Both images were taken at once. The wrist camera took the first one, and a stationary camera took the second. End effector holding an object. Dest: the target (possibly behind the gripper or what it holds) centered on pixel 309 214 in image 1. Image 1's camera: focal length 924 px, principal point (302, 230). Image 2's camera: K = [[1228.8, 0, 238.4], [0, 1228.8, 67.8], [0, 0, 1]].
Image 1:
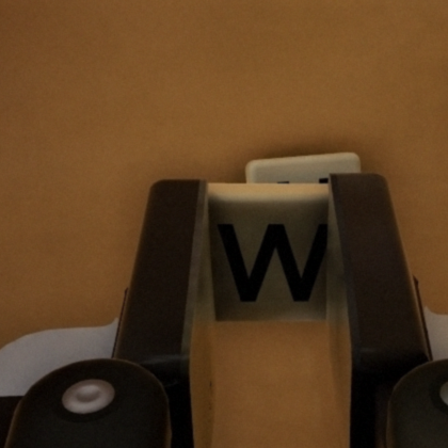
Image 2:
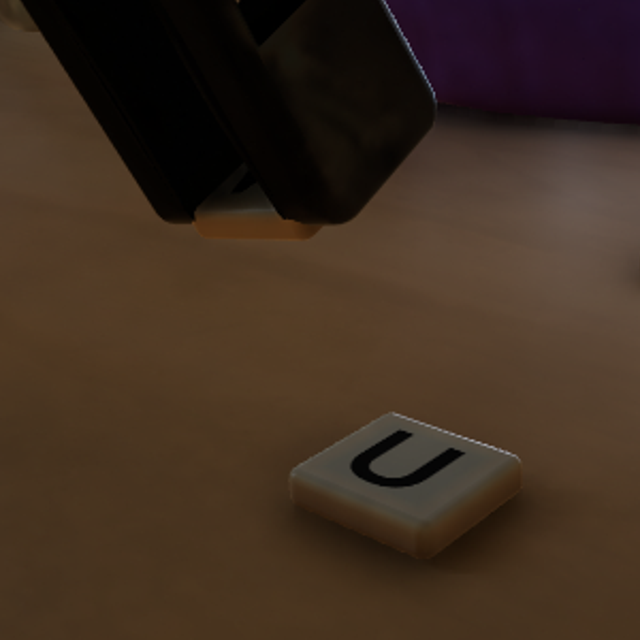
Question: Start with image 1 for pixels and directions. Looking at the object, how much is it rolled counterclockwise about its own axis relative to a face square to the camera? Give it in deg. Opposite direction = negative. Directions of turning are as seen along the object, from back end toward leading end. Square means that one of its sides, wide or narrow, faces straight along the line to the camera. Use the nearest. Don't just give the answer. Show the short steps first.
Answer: Across its leading end, its midline runs from (199, 246) to (344, 246)
Square to the camera, that would run from (199, 249) to (344, 243)
So it's rolled about 3° clockwise
So: -3

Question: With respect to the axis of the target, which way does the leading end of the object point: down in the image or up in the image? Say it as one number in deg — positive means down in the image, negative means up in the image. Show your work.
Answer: Leading end at (272, 246)
10 mm back along its center line: (273, 287)
If it were straight, that would be at (290, 256)
The difference has a component of 31.8 px down in the image
At about 8.29 px/mm, that's 31.8 / 8.29 = 3.8 mm
Its back end leans asin(3.8 / 10) = 22° that way, so its leading end points up in the image
So: -22

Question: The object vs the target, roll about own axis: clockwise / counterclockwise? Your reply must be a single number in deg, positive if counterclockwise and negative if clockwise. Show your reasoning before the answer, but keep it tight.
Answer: Across its leading end, its midline runs from (199, 246) to (344, 246)
Matched to the target, that would run from (199, 248) to (344, 243)
So it's rolled about 2° clockwise
So: -2

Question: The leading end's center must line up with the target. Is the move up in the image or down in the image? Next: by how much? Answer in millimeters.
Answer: 1.4 mm up

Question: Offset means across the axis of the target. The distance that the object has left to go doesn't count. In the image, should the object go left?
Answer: No

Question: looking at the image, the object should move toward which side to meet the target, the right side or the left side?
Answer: the right side

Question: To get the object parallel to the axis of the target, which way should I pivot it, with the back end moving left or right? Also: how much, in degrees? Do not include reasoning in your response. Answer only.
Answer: 10° right

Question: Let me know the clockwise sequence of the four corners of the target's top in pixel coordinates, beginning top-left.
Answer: (248, 160), (361, 151), (368, 265), (257, 278)

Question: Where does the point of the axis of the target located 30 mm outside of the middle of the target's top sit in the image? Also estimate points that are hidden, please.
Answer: (368, 234)

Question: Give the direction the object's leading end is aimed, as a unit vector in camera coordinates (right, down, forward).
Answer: [-0.05, -0.48, 0.88]

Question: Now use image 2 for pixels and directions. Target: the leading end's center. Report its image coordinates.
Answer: (303, 192)

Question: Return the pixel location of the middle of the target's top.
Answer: (405, 462)

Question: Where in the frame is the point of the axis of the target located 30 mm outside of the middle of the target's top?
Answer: (396, 195)

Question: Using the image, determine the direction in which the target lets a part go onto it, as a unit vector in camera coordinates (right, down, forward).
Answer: [0.06, 0.98, 0.18]

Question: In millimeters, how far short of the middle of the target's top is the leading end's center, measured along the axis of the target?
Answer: 28.4 mm

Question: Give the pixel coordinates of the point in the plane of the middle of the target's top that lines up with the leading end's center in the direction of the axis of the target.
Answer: (314, 430)

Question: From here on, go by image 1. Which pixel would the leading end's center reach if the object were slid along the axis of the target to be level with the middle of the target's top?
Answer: (233, 225)
